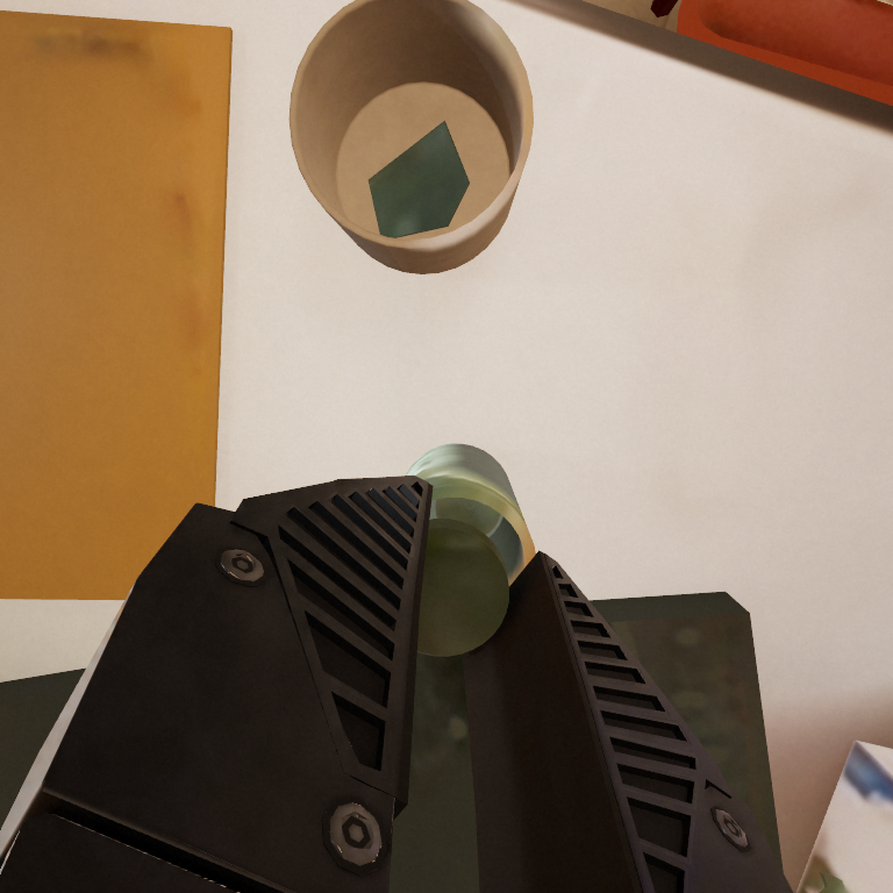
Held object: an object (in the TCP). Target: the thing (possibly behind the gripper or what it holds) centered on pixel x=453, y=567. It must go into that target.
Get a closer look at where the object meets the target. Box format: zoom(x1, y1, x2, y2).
zoom(270, 340, 610, 680)
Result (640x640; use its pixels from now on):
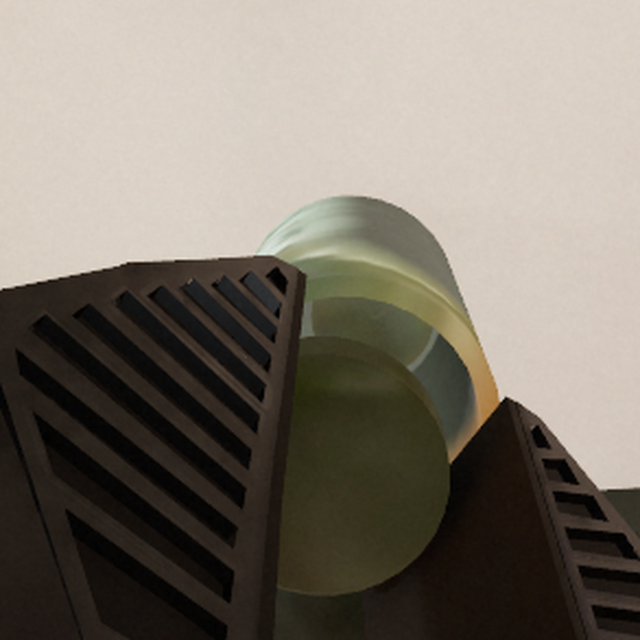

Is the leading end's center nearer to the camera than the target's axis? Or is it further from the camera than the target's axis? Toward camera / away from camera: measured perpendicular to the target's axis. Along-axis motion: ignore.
Nearer

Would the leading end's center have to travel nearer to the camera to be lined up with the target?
No

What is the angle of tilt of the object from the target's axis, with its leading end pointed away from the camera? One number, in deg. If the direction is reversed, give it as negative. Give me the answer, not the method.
-1.6

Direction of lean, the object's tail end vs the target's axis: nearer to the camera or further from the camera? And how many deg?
1.6° further
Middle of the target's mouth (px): [345, 428]
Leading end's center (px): [323, 451]
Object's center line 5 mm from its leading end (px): [321, 471]
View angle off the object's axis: 23.5°
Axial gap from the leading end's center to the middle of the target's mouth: 16 mm
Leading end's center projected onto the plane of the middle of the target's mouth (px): [328, 401]
